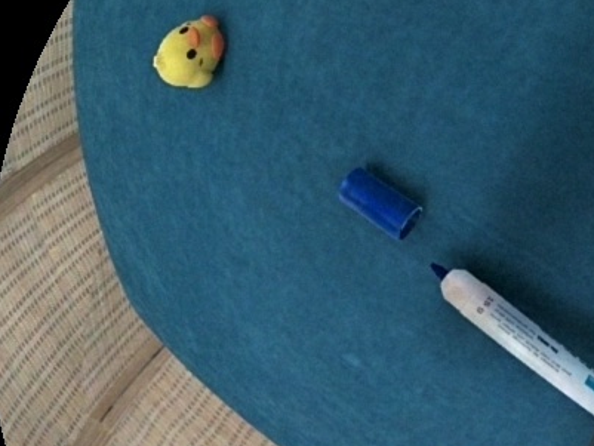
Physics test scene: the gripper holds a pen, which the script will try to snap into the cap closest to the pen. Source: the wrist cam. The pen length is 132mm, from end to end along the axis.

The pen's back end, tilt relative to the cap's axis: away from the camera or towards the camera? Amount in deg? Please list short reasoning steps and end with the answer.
If it were straight, the pen would be seen about 82° from end-on
It's seen about 77° from end-on
Its back end leans 82 - 77 = 5° towards the camera, so its leading end points away from the camera
Answer: Towards, 5°

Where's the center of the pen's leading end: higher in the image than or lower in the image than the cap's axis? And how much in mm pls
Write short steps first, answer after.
Leading end at (431, 264), cap at (410, 224)
Gap along the axis ≈ 14.5 mm
Pushed straight in, it lands at (401, 243)
Its miss has a component of 21.4 px down in the image
Scale that way ≈ 2.67 px/mm
Offset = 21.4 / 2.67 = 8.0 mm
Answer: Lower, 8.0 mm

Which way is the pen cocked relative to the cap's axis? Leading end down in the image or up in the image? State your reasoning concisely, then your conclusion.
Leading end at (431, 264)
50 mm back along its center line: (534, 347)
If it were straight, that would be at (540, 336)
The difference has a component of 11.8 px down in the image
At about 2.62 px/mm, that's 11.8 / 2.62 = 4.5 mm
Its back end leans asin(4.5 / 50) = 5° that way, so its leading end points up in the image
Answer: Up

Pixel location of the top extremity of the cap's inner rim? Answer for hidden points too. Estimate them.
(420, 209)
